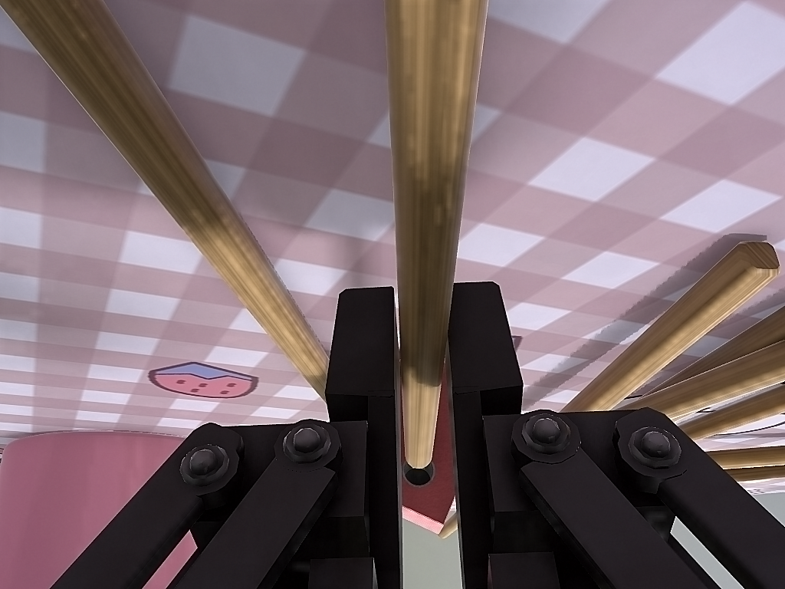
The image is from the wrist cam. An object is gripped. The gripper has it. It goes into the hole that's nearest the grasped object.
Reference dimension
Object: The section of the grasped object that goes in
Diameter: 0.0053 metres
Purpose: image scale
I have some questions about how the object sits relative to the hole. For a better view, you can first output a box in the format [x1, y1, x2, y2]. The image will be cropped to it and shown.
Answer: [370, 400, 480, 510]
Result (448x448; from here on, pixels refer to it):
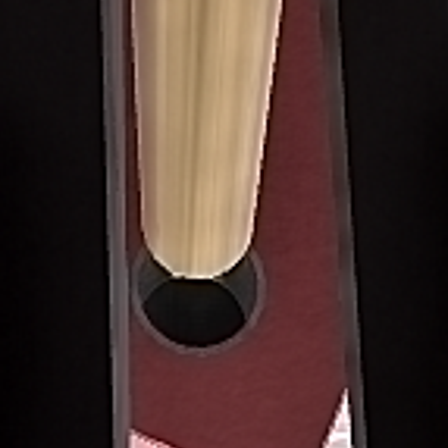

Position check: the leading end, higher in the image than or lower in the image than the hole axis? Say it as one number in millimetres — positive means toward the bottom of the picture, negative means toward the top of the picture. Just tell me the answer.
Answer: 0.3

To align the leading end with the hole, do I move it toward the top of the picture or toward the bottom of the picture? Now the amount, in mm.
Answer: 0.3 mm up

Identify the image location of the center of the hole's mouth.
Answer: [197, 286]

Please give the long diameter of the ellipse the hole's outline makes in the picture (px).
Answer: 123

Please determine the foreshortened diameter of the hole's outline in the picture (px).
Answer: 119

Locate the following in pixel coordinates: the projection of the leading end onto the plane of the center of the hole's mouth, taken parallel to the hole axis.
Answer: [189, 292]

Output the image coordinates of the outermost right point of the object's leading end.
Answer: [252, 231]

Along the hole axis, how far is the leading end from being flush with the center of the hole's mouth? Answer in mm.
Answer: Hard to tell when looking along the axis: probably 7 to 24 mm. A look from the side would settle it.

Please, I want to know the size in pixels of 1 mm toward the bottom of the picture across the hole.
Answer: 19.2

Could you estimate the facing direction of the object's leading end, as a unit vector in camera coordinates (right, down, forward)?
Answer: [0.02, 0.47, 0.88]

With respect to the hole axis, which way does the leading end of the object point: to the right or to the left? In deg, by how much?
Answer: 1 deg right

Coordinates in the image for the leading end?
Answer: [197, 232]

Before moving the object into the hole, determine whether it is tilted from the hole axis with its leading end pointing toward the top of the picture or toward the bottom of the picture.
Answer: Down

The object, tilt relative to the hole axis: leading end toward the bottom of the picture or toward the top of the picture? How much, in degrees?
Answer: 5 deg down

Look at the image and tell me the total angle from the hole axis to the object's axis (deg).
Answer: 5
